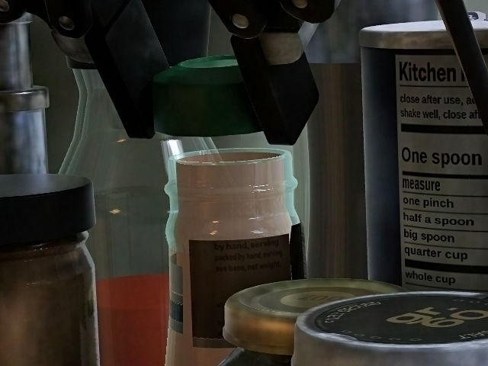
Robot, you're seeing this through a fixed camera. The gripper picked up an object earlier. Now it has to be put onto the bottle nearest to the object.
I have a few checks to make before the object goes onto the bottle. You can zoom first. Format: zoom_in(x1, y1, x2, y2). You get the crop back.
zoom_in(90, 0, 360, 270)
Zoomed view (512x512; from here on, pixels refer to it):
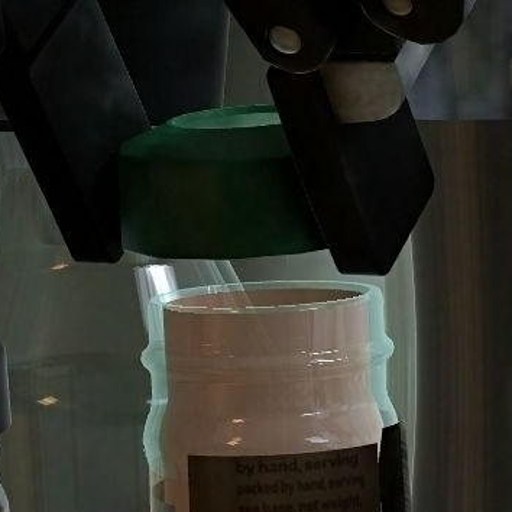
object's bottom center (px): [259, 233]
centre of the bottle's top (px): [265, 293]
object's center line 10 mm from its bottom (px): [253, 166]
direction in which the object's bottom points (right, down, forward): [0.08, 0.98, 0.21]
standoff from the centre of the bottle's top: 9.1 mm
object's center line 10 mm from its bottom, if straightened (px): [256, 166]
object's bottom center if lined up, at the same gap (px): [262, 232]
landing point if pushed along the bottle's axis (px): [261, 295]

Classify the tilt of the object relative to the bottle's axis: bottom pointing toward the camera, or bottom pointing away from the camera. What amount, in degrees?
4° away

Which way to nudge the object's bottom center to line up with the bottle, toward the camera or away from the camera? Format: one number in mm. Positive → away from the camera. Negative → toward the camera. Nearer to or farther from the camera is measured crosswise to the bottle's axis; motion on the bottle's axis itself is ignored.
+1.9

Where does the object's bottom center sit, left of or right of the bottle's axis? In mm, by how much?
0.5 mm left

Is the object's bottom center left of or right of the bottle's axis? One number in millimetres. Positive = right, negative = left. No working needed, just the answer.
-0.5

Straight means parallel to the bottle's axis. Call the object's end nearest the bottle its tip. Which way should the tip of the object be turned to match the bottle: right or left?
Left
